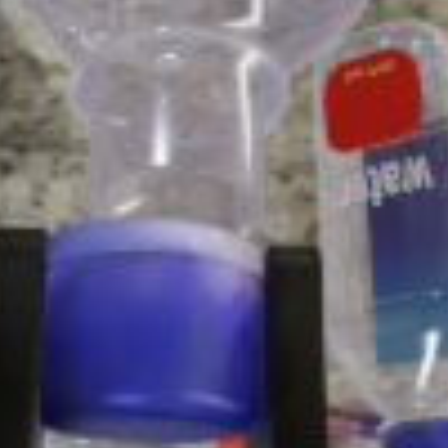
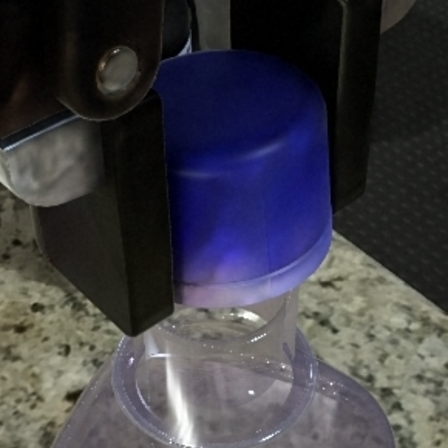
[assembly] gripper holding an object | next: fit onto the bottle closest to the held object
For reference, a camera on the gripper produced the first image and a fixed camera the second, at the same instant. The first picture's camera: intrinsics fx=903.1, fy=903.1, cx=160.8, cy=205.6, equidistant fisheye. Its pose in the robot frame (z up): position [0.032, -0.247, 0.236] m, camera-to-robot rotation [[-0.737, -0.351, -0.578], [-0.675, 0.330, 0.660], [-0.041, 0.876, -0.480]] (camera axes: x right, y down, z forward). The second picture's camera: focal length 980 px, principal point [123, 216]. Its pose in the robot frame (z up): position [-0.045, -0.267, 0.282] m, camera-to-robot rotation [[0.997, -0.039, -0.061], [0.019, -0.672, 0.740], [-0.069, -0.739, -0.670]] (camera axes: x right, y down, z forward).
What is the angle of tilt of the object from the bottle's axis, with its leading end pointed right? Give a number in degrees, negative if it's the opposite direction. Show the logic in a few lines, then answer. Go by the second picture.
Leading end at [223, 236]
20 mm back along its center line: [211, 119]
If it were straight, that would be at [223, 125]
The difference has a component of 12.6 px left
At about 7.65 px/mm, that's 12.6 / 7.65 = 1.6 mm
Its tail end leans asin(1.6 / 20) = 5° that way, so its leading end points right
Answer: 5
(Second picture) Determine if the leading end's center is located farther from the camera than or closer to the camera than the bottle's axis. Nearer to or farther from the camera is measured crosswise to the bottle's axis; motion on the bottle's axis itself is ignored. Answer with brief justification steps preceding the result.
The second picture: leading end at [223, 236], bottle at [212, 283]
The first picture: leading end at [150, 259], bottle at [174, 210]
Let g be the gap along the axis, d the offset away from the second picture's camera, and s the offset to the right in the second picture
s ≈ 1.7 mm
In the second picture it looks 6.8 mm out along the axis: 0.69 g + 0.72 d - 0.01 s = 6.8
In the first picture it looks -3.0 mm across the axis (right is positive): -0.71 d - 0.71 s = -3.0
Solving: g = 7.2 mm, d = 2.5 mm
Answer: Farther
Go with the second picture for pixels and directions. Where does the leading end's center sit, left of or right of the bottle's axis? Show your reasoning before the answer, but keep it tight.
Leading end at [223, 236], bottle at [212, 283]
Gap along the axis ≈ 7.3 mm
Pushed straight on, it lands at [223, 271]
Its miss has a component of 11.3 px right
Scale that way ≈ 6.76 px/mm
Offset = 11.3 / 6.76 = 1.7 mm
Answer: Right
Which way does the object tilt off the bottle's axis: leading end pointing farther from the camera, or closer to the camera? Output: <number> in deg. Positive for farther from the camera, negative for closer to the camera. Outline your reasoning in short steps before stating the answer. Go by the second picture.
If it were straight, the object would be seen about 47° from end-on
It's seen about 51° from end-on
Its tail end leans 51 - 47 = 4° farther from the camera, so its leading end points closer to the camera
Answer: -4
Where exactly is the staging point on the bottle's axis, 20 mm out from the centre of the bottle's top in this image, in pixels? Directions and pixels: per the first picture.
[169, 347]
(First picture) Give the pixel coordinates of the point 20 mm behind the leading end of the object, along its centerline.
[145, 405]
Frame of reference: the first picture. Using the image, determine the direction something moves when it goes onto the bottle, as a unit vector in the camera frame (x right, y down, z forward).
[0.04, -0.88, 0.48]
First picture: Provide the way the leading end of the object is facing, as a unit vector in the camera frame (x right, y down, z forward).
[0.03, -0.92, 0.38]
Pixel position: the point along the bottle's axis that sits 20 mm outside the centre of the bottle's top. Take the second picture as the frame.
[211, 180]
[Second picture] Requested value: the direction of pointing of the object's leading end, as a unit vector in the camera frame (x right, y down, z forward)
[0.15, 0.78, 0.61]
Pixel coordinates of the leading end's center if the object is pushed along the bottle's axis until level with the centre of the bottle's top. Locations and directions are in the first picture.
[153, 211]
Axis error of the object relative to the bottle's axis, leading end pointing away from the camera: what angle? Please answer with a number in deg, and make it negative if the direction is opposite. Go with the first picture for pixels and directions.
-6
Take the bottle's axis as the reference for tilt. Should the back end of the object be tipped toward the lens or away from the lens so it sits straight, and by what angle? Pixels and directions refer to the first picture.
Toward the lens, 6°
